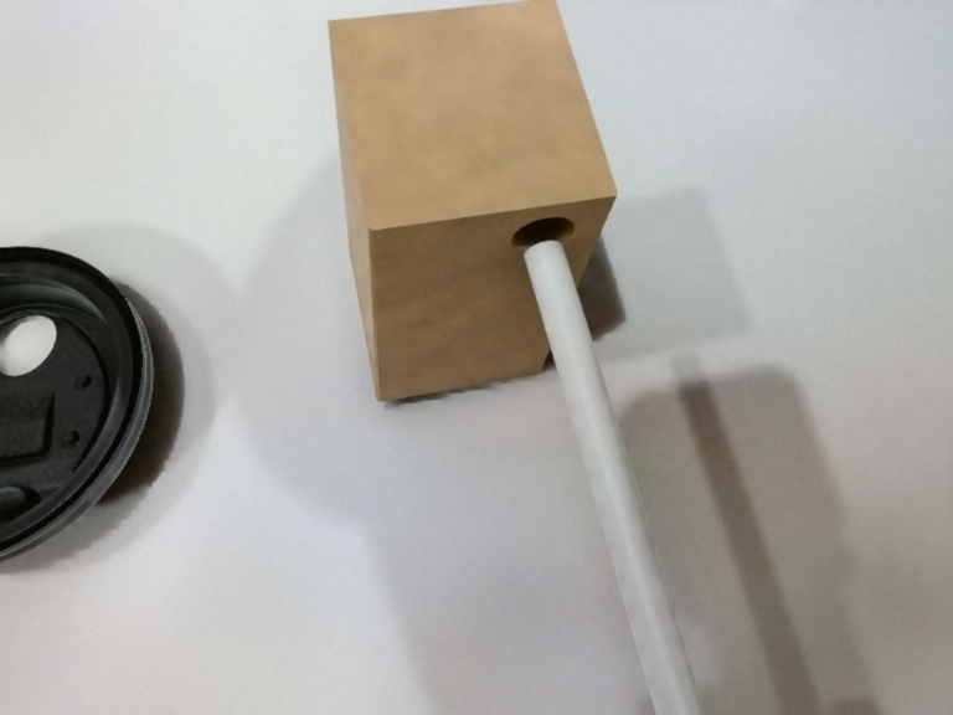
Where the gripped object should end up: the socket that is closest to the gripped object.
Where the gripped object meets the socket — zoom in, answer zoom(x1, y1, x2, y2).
zoom(430, 180, 630, 380)
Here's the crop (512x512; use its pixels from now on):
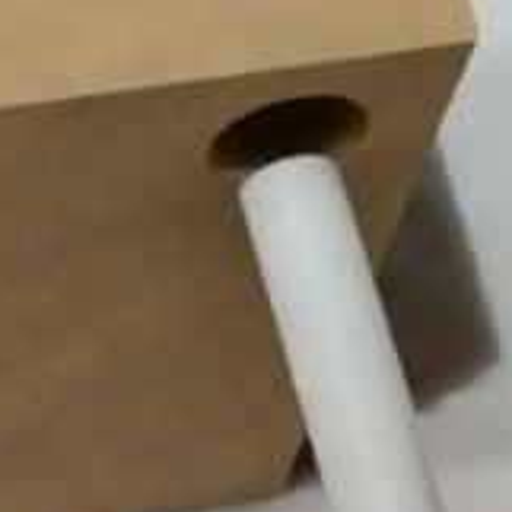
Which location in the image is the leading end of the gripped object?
(288, 181)
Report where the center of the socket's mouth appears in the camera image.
(288, 139)
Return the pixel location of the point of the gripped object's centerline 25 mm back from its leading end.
(376, 488)
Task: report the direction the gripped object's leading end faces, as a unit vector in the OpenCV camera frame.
[-0.22, -0.91, 0.34]
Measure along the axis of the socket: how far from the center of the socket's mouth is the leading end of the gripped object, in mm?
1.8 mm
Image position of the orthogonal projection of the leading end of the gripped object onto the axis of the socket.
(294, 160)
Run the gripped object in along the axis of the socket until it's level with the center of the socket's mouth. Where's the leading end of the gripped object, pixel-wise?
(282, 160)
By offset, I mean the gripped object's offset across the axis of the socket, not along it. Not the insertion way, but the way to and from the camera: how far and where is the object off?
3.0 mm too far from the camera
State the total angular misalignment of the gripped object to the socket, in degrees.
1°
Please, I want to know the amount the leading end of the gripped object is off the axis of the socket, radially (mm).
3.1 mm
